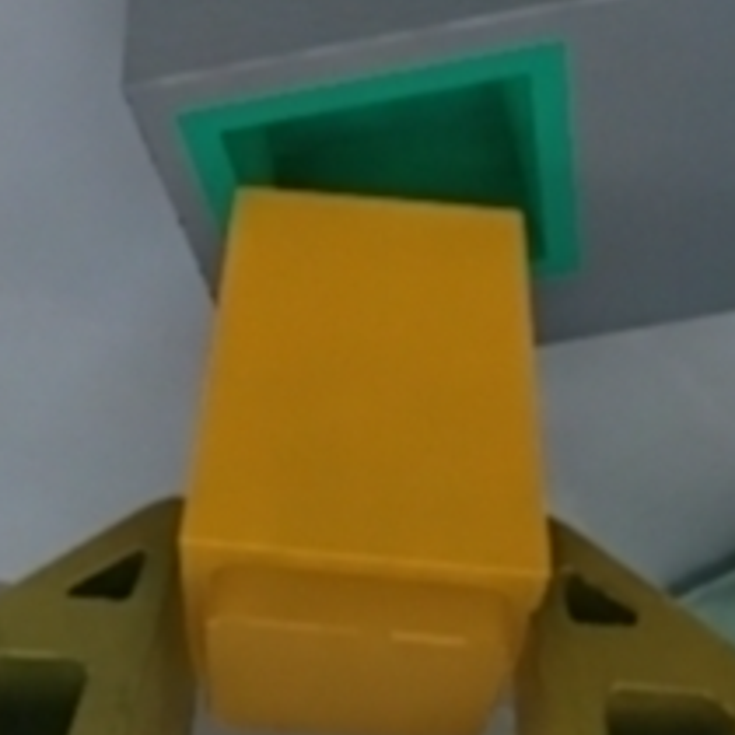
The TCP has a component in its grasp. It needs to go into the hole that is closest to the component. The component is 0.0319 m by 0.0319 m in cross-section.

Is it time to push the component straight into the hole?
No. Swing the component's tail end 9° right, pivoting on its leading end. Roll it 13° counterclockwise, as seen from its tail end. Move the component 4.6 mm right and 6.2 mm to the near side. Then guide it straight in.
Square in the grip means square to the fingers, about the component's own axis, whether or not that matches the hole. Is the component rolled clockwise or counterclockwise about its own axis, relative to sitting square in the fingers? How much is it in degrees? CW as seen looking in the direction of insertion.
clockwise, 5°
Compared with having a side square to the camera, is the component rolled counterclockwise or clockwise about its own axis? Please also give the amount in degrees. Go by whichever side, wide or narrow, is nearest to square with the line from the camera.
clockwise, 2°
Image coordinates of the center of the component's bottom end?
(369, 282)
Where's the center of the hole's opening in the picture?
(395, 200)
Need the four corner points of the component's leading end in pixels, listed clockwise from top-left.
(238, 186), (522, 211), (484, 366), (238, 344)
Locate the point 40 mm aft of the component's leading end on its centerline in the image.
(352, 651)
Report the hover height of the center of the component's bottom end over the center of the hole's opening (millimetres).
6.8 mm
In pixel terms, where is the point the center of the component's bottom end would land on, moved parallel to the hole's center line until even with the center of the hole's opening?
(363, 236)
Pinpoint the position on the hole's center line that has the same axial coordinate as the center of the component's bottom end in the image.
(403, 246)
